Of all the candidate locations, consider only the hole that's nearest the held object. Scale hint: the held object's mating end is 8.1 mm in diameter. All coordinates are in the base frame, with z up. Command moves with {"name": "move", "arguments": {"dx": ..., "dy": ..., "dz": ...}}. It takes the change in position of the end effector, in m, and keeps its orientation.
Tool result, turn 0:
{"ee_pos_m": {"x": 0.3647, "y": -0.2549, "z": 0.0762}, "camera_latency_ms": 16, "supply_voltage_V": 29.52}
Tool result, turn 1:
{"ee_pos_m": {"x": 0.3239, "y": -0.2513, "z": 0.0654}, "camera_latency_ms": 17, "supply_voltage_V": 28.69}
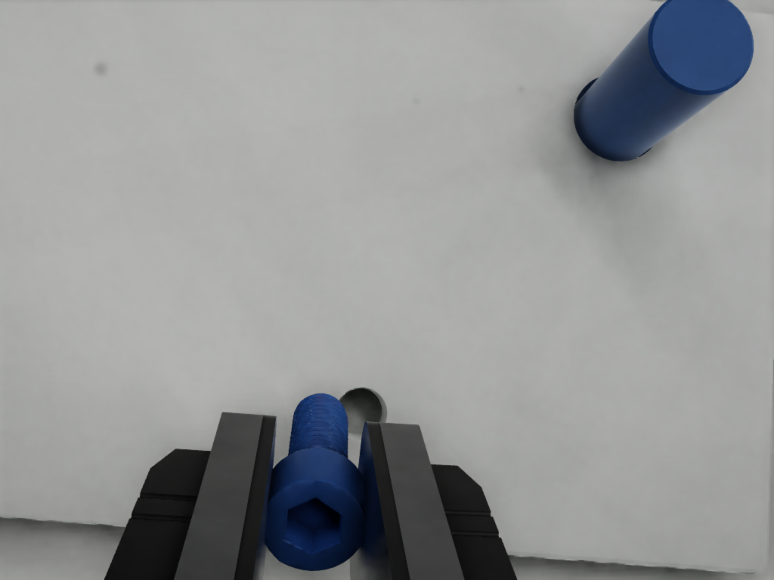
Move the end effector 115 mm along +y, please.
{"name": "move", "arguments": {"dx": 0.0000, "dy": 0.1150, "dz": 0.0000}}

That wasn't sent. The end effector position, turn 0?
{"x": 0.3647, "y": -0.2549, "z": 0.0762}
